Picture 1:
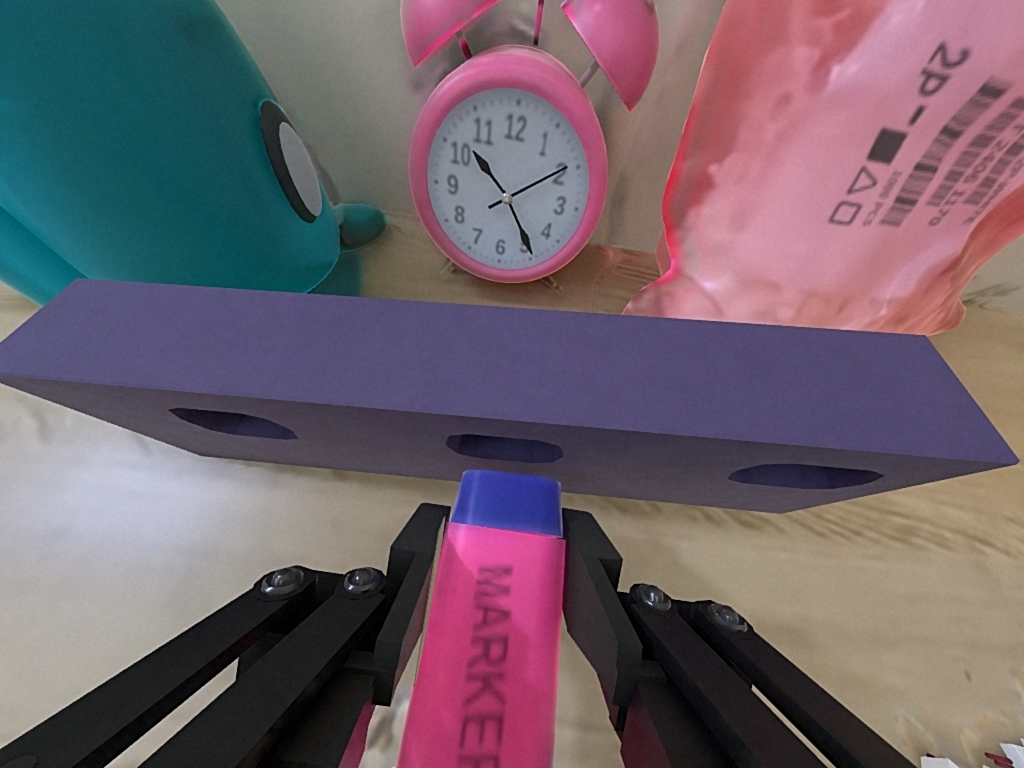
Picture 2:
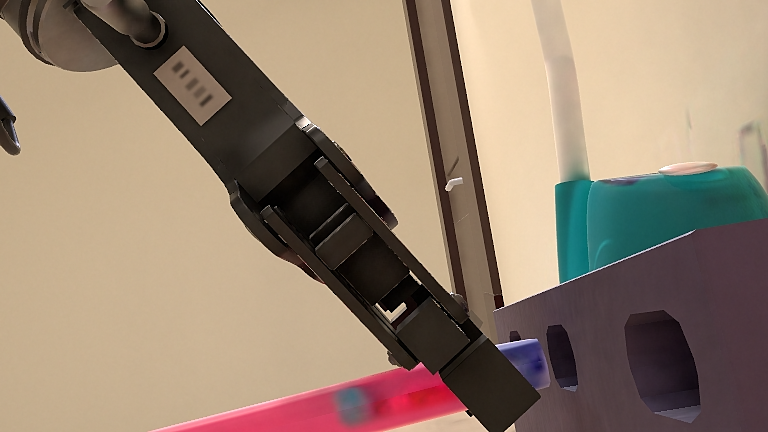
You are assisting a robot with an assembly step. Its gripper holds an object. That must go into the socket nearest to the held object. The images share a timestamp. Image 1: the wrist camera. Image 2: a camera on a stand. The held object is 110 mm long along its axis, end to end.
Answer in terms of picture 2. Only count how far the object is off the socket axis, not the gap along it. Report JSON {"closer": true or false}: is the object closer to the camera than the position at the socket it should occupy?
{"closer": true}
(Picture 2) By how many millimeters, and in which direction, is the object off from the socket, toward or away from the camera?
2.5 mm toward the camera
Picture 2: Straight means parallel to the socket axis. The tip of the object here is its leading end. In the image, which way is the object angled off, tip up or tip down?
Tip up
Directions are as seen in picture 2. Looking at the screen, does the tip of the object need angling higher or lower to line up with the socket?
Lower
